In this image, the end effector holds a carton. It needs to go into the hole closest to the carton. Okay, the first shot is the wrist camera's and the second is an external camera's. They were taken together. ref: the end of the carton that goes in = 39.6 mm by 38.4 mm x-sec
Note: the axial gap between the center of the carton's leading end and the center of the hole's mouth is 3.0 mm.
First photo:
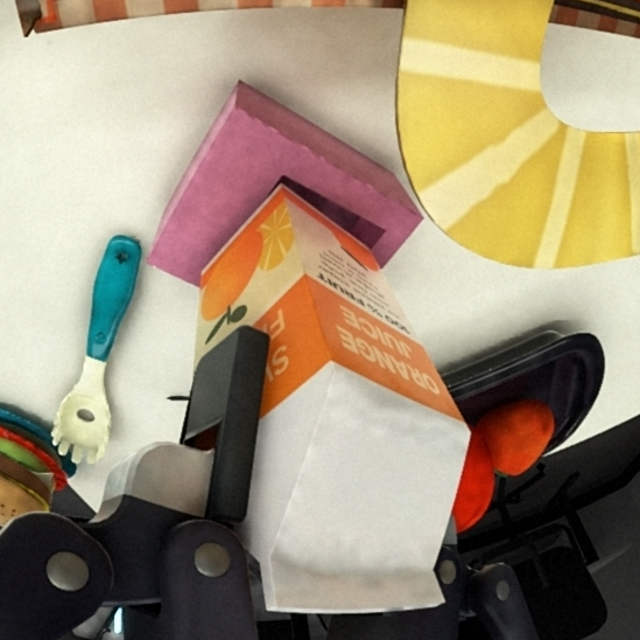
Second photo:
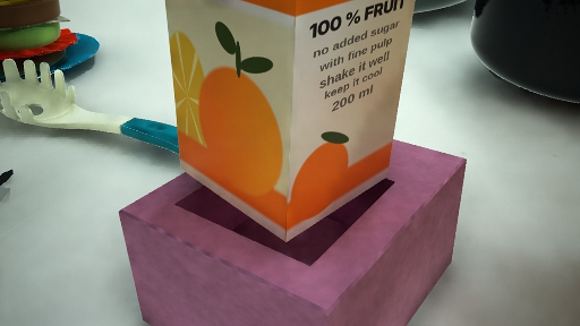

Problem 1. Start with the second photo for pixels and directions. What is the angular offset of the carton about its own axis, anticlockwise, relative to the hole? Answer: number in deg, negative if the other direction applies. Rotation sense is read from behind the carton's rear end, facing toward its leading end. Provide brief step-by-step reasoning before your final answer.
Across its leading end, its midline runs from [235, 143] to [342, 206]
Matched to the hole, that would run from [228, 147] to [350, 200]
So it's rolled about 9° clockwise
=> -9
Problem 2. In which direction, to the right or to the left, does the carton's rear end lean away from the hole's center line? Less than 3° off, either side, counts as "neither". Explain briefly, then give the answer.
Leading end at [284, 172]
30 mm back along its center line: [288, 63]
If it were straight, that would be at [280, 60]
The difference has a component of 8.2 px to the right
At about 4.34 px/mm, that's 8.2 / 4.34 = 1.9 mm
Its rear end leans asin(1.9 / 30) = 4° that way, so its leading end points to the left
=> right
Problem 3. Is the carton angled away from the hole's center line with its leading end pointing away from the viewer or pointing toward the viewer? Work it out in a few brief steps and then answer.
If it were straight, the carton would be seen about 60° from end-on
It's seen about 56° from end-on
Its rear end leans 60 - 56 = 4° toward the viewer, so its leading end points away from the viewer
=> away
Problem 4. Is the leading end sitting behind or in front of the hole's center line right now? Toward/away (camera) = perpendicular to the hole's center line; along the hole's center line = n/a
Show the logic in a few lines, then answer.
The second photo: leading end at [284, 172], hole at [287, 192]
The first photo: leading end at [286, 260], hole at [300, 251]
Let g be the gap along the axis, d the offset away from the second photo's camera, and s the offset to the right in the second photo
s ≈ -0.5 mm
In the second photo it looks 5.2 mm out along the axis: 0.84 g + 0.54 d = 5.2
In the first photo it looks -5.1 mm across the axis (right is positive): -1.0 d + 0.06 s = -5.1
Solving: g = 2.9 mm, d = 5.1 mm
=> behind
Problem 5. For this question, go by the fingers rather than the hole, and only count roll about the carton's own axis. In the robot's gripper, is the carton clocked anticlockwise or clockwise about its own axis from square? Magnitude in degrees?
clockwise, 6°
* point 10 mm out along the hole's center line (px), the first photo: [303, 270]
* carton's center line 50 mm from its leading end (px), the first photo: [312, 371]
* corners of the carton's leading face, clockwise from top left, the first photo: [279, 180], [368, 248], [291, 325], [201, 271]
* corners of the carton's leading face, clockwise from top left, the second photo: [178, 168], [284, 122], [390, 176], [285, 242]
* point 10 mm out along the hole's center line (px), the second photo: [286, 158]
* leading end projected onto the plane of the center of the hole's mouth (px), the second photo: [285, 182]
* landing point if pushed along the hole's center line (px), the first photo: [285, 255]
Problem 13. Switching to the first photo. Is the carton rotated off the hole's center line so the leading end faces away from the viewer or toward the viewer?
away
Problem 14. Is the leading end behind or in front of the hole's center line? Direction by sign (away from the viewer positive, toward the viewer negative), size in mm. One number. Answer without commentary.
0.4
